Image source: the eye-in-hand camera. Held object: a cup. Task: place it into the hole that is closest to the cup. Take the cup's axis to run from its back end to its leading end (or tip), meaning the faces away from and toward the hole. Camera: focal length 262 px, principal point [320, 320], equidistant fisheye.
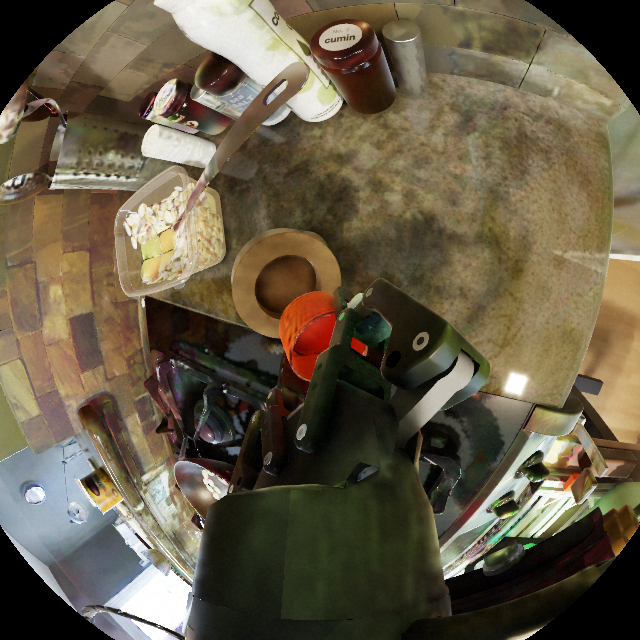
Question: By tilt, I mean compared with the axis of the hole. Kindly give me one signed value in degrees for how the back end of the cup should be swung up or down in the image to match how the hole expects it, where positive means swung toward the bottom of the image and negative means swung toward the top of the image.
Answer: -4°
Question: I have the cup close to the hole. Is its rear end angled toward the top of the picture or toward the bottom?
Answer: Bottom
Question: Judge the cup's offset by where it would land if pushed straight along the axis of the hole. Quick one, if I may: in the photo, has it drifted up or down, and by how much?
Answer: Down, 18.8 mm
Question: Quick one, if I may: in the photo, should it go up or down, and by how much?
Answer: Up, 18.8 mm
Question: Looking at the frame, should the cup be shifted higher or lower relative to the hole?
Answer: Higher
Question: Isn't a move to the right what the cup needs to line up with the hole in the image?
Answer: No
